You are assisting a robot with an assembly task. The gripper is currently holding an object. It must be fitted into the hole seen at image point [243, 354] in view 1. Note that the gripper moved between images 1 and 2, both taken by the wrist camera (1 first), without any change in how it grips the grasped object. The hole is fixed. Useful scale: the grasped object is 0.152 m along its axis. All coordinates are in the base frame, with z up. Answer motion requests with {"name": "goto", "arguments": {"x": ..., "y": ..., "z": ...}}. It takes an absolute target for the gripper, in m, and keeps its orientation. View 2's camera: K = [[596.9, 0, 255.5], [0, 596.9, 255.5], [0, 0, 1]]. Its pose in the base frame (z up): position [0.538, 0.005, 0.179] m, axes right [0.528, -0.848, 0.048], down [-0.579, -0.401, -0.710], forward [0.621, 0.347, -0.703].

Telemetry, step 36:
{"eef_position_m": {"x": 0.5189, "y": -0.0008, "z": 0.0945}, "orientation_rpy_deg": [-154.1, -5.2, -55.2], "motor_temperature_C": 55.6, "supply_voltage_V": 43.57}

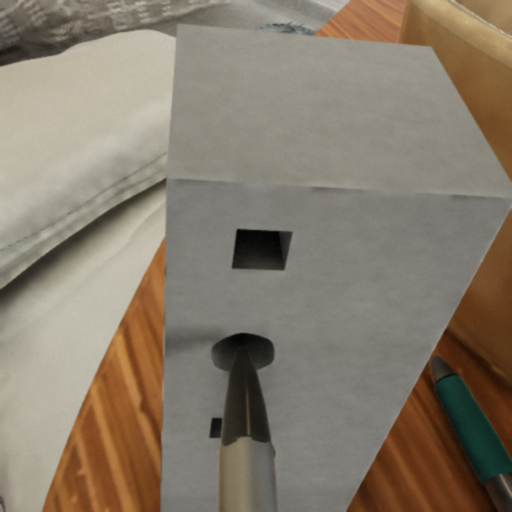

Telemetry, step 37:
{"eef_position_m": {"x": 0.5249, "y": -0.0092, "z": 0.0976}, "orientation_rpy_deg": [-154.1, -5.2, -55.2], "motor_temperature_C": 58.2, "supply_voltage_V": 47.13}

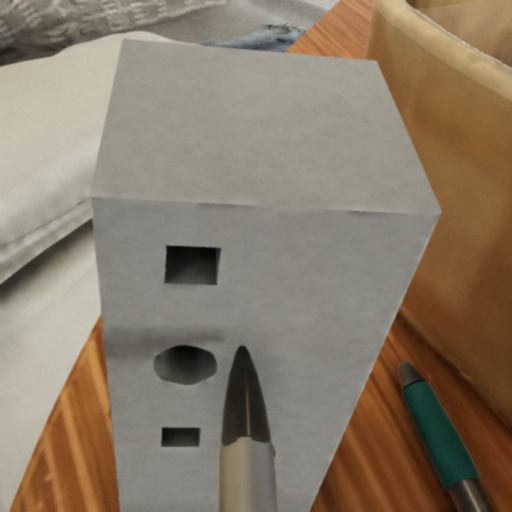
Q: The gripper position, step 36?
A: {"x": 0.5189, "y": -0.0008, "z": 0.0945}
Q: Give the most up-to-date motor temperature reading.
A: 58.2 C
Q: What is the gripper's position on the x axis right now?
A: 0.5249 m
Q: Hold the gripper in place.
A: {"name": "goto", "arguments": {"x": 0.5249, "y": -0.0092, "z": 0.0976}}
